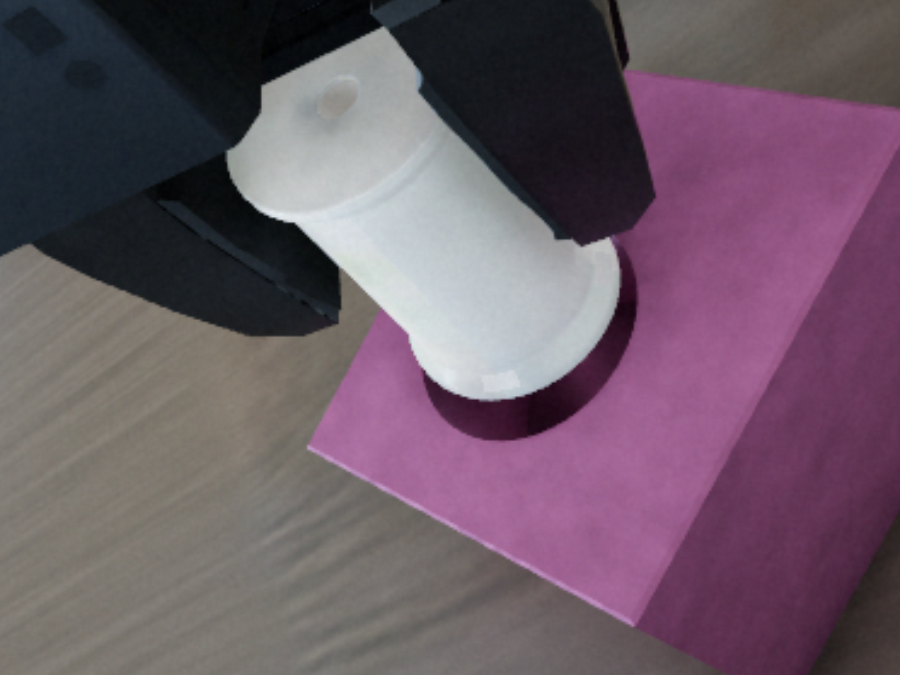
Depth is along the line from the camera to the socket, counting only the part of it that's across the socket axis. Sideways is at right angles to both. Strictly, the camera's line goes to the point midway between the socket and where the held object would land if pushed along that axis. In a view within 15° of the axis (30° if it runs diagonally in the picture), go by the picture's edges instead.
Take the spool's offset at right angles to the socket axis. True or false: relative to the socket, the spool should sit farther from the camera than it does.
False
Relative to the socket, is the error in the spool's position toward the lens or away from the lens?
Away from the lens
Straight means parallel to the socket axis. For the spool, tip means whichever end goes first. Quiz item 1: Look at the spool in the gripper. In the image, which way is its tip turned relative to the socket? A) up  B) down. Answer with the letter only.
B
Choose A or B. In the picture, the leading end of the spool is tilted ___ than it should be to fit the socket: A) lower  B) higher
A
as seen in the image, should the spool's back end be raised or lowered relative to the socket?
it should be lowered.
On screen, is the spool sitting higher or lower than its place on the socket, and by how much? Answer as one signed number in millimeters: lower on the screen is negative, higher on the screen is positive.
+2 mm
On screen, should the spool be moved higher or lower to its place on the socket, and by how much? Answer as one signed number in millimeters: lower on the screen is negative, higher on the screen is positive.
-2 mm
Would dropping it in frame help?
Yes
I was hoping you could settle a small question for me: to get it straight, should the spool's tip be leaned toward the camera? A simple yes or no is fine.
Yes
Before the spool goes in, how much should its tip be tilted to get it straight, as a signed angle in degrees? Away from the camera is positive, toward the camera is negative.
-4.5°
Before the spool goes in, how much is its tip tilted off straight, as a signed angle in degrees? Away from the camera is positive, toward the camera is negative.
+4.5°
